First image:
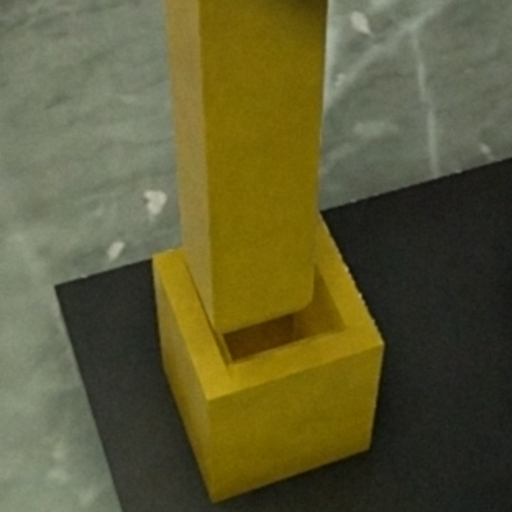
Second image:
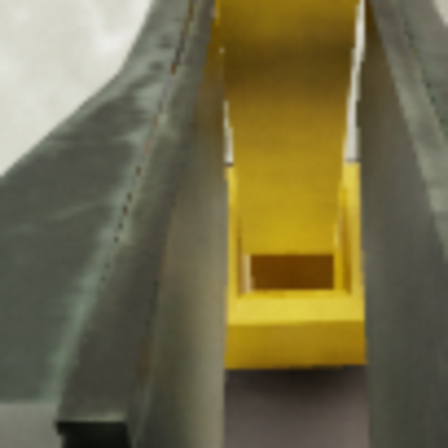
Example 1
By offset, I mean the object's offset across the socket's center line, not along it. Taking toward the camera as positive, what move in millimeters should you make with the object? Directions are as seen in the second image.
3.0 mm

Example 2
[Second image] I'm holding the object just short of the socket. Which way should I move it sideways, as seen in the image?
Right.

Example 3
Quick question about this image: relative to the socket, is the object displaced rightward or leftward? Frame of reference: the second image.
It's displaced leftward.
